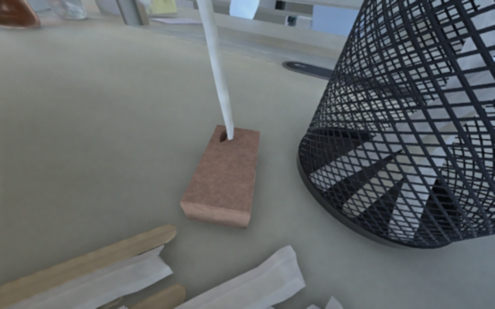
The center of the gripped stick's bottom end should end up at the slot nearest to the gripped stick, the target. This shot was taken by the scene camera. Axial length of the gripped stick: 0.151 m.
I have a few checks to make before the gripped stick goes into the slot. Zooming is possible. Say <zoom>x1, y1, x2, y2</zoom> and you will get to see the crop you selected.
<zoom>190, 60, 310, 180</zoom>
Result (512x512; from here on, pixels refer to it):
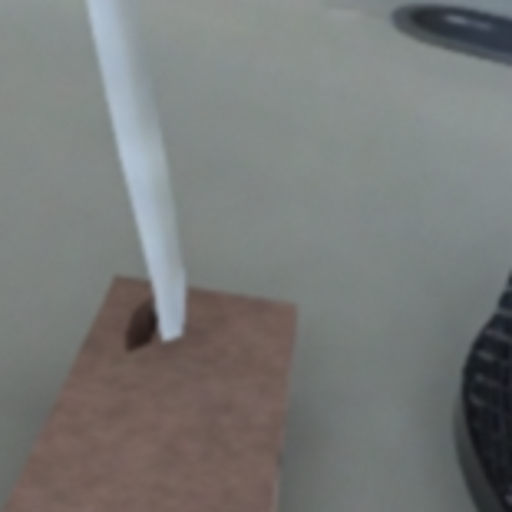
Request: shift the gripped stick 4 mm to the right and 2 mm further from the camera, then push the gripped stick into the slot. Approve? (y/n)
No. That move goes the wrong way. Swing the gripped stick's rear end 10° to the right, pivoting on its leading end. Move the gripped stick 4 mm to the left and 2 mm further from the camera. Then slide it straight in.
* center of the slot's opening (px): (143, 324)
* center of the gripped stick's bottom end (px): (177, 318)
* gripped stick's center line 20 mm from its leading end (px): (145, 170)
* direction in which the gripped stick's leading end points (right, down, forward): [0.08, 0.66, 0.75]
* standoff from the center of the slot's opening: 2 mm
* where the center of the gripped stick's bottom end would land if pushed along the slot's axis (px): (176, 333)
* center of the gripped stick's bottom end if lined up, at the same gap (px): (143, 309)
